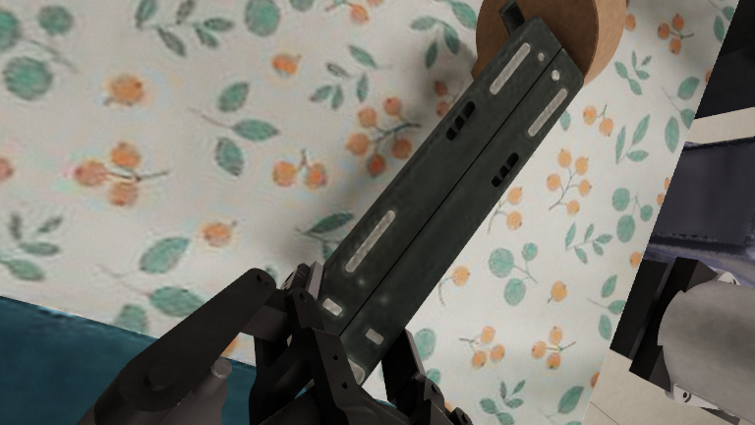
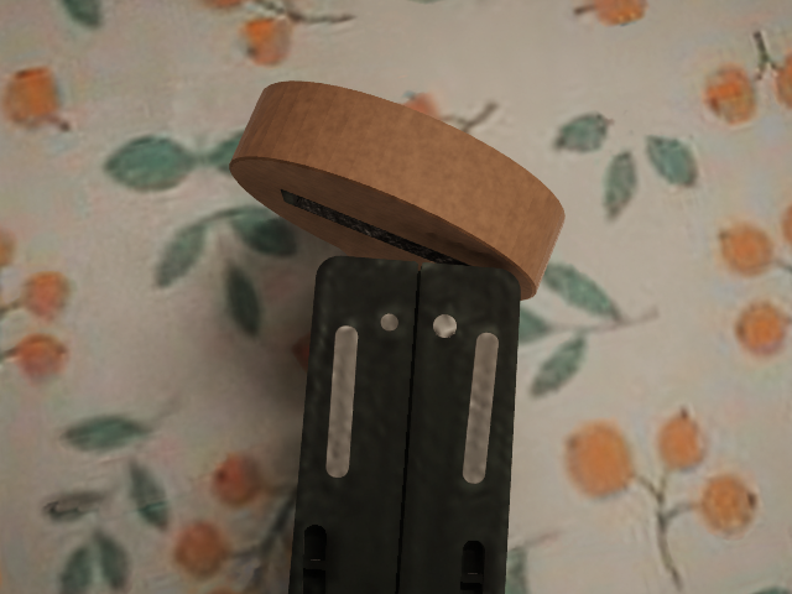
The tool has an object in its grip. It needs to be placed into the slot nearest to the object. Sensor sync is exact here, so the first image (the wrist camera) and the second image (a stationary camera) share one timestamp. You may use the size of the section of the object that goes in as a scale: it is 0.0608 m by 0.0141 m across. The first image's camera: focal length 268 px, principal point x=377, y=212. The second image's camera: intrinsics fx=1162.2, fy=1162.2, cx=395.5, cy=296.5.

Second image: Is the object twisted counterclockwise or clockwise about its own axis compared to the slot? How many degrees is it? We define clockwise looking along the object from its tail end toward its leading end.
clockwise, 1.3°

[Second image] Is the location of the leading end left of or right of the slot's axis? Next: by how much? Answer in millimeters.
right, 14.8 mm

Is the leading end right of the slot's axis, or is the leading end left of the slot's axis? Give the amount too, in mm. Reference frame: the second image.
right, 14.8 mm

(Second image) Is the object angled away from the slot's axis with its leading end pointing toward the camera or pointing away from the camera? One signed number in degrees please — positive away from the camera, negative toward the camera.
+2.6

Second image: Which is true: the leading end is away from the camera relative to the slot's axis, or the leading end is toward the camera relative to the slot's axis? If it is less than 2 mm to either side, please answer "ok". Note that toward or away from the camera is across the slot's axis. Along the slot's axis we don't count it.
toward

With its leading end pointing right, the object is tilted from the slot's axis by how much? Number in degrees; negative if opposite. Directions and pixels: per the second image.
-18.1

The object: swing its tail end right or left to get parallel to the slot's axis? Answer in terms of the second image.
left

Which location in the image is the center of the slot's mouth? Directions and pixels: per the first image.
x=524, y=45

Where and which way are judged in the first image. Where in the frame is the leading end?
x=553, y=52

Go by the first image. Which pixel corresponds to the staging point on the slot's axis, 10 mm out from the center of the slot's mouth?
x=515, y=50

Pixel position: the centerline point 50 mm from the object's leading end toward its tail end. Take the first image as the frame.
x=514, y=102

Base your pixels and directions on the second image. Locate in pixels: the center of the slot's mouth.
x=380, y=235

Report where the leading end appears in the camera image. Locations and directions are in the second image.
x=418, y=266

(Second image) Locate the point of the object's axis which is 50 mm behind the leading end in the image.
x=407, y=432

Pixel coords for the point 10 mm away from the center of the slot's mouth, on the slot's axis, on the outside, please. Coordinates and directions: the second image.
x=369, y=262

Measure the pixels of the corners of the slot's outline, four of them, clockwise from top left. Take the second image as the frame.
x=291, y=193, x=471, y=266, x=467, y=275, x=295, y=205

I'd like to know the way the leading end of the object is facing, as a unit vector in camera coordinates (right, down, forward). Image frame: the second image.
[0.07, -0.98, 0.19]

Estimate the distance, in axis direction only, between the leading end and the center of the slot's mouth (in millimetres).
10.5 mm

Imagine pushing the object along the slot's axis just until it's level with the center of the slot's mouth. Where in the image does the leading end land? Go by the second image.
x=431, y=235

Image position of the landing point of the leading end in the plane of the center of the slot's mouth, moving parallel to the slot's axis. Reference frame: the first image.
x=564, y=45

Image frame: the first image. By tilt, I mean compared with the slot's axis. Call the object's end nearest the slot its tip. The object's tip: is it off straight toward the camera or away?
Away, by 2.5°.

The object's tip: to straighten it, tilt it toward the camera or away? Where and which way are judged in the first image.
Toward, by 2.5°.

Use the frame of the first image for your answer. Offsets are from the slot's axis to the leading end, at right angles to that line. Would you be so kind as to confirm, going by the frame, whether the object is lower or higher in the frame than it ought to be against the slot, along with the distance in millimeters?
Lower, 14.9 mm
